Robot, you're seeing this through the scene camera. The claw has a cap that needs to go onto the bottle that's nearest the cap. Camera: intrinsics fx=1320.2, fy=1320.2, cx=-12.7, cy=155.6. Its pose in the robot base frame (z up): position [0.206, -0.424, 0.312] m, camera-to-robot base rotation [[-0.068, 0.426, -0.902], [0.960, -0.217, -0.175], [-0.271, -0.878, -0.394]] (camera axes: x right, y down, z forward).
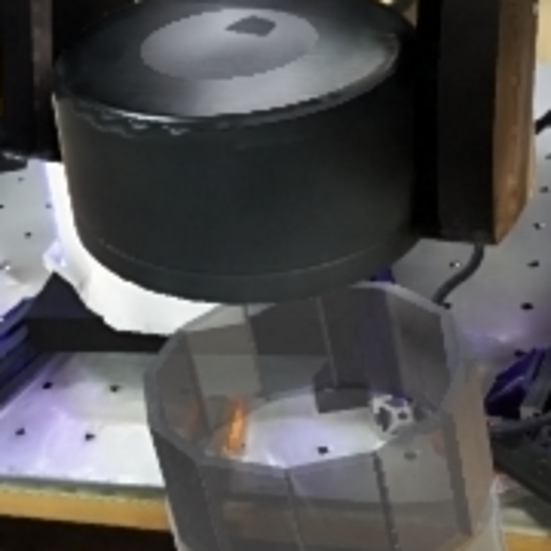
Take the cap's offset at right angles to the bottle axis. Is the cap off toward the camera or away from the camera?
away from the camera

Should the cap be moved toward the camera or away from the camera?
toward the camera

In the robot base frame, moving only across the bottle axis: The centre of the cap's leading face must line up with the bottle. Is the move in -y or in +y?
+y

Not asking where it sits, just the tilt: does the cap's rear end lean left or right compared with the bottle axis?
right

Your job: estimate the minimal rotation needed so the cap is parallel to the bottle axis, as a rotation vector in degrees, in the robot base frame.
[6, -2, 0]

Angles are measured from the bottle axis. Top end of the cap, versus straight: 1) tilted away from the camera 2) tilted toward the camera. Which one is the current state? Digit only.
2

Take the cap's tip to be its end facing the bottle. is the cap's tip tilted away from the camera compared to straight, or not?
yes

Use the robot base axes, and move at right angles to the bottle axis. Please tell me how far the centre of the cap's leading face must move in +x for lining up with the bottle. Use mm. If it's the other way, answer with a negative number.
11.7

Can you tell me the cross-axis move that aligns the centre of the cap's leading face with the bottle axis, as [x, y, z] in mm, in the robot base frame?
[11.7, 1.8, 0.0]
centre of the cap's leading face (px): [247, 206]
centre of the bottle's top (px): [301, 366]
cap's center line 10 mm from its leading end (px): [239, 124]
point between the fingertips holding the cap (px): [256, 175]
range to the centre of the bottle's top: 14.5 cm
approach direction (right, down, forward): [0.27, 0.88, 0.39]
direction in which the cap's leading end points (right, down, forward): [0.17, 0.88, 0.44]
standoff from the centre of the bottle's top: 13.8 mm
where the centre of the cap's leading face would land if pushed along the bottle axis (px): [270, 310]
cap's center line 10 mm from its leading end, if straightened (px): [229, 125]
